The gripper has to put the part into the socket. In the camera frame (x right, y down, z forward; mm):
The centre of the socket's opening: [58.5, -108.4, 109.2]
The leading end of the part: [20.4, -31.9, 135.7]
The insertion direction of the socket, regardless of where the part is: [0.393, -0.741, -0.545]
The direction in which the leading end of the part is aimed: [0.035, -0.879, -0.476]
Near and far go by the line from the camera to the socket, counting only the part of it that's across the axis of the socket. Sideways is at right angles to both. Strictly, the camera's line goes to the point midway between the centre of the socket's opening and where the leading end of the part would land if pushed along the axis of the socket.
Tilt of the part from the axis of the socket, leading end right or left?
left
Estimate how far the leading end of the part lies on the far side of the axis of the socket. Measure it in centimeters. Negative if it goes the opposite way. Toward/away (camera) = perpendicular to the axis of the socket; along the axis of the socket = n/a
-2.43
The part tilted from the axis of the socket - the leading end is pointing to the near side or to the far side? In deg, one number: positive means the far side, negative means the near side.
+2
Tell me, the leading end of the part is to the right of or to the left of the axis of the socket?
right
